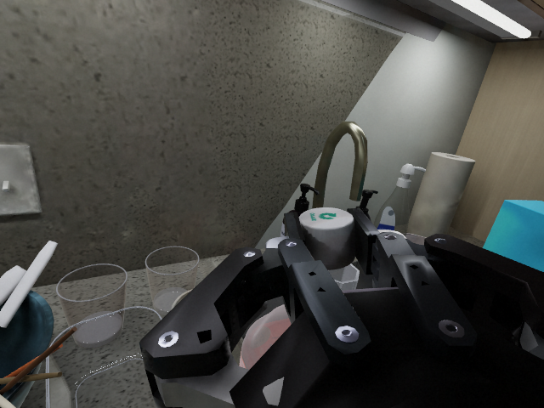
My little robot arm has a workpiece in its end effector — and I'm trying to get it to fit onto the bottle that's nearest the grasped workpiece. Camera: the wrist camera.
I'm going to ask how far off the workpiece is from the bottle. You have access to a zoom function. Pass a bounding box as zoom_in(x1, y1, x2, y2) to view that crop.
zoom_in(270, 200, 380, 310)
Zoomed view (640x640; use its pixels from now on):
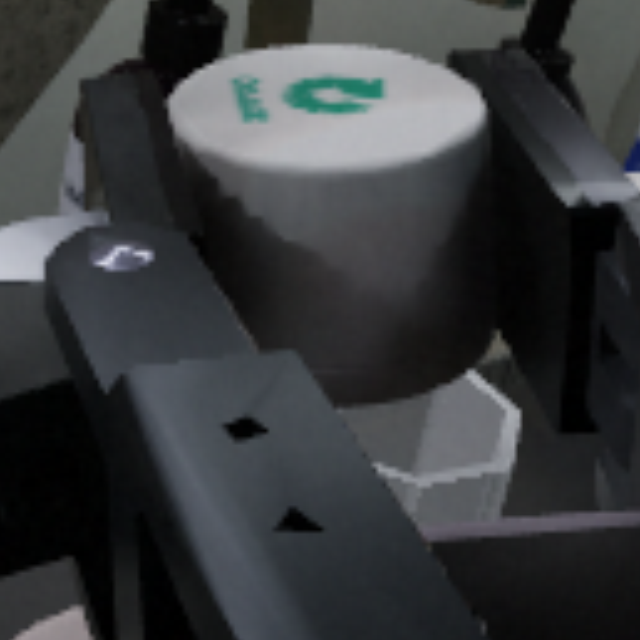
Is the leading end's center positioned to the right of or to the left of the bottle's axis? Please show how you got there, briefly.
Leading end at (323, 315), bottle at (386, 400)
Gap along the axis ≈ 6.7 mm
Pushed straight on, it lands at (310, 372)
Its miss has a component of 80.6 px to the left
Scale that way ≈ 10.42 px/mm
Offset = 80.6 / 10.42 = 7.7 mm
Answer: left
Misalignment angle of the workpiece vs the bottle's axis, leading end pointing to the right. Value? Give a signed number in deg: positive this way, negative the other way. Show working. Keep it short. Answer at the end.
Leading end at (323, 315)
20 mm back along its center line: (325, 132)
If it were straight, that would be at (365, 133)
The difference has a component of 39.7 px to the left
At about 10.86 px/mm, that's 39.7 / 10.86 = 3.7 mm
Its tail end leans asin(3.7 / 20) = 11° that way, so its leading end points to the right
Answer: 11
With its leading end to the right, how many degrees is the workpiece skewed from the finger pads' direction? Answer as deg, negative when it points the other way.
0
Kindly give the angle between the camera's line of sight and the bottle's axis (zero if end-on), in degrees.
59°
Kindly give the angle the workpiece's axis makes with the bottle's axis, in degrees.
11°
